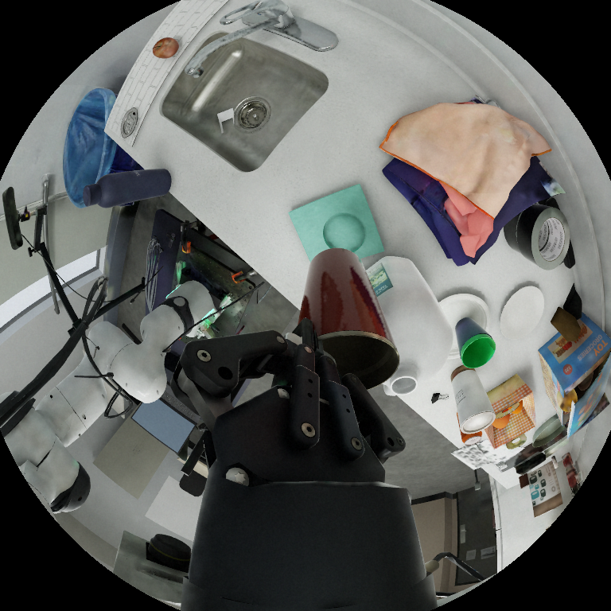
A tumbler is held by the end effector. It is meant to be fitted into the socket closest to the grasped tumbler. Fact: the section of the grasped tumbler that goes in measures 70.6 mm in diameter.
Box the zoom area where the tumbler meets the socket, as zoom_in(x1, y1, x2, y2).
zoom_in(200, 150, 490, 440)
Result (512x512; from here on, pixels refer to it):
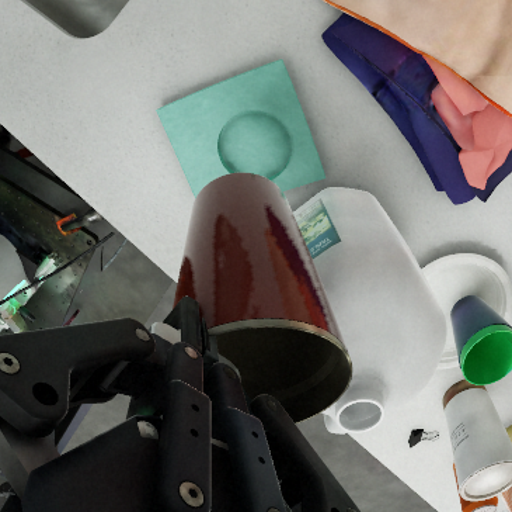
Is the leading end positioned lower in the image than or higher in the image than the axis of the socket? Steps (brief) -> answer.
Leading end at x=240, y=214, socket at x=254, y=147
Gap along the axis ≈ 142.5 mm
Pushed straight in, it lands at x=256, y=168
Its miss has a component of 20.2 px toward the bottom of the picture
Scale that way ≈ 0.95 px/mm
Offset = 20.2 / 0.95 = 21.3 mm
So: lower
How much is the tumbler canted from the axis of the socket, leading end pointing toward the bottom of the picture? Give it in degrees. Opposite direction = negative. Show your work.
Leading end at x=240, y=214
50 mm back along its center line: x=245, y=260
If it were straight, that would be at x=230, y=243
The difference has a component of 16.4 px toward the bottom of the picture
At about 1.51 px/mm, that's 16.4 / 1.51 = 10.9 mm
Its tail end leans asin(10.9 / 50) = 13° that way, so its leading end points toward the top of the picture
So: -13
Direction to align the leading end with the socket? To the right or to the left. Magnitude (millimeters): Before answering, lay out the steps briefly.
Leading end at x=240, y=214, socket at x=254, y=147
Gap along the axis ≈ 142.5 mm
Pushed straight in, it lands at x=256, y=168
Its miss has a component of 3.4 px to the right
Scale that way ≈ 0.97 px/mm
Offset = 3.4 / 0.97 = 3.5 mm
So: left, 3.5 mm
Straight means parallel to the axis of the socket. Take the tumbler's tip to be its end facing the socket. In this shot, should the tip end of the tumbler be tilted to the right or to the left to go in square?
It should be tilted to the right.
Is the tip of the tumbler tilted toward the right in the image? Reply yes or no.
no
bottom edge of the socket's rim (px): x=252, y=183
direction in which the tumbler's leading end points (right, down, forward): [0.05, -0.66, 0.75]
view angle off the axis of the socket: 12°
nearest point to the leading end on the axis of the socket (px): x=236, y=185
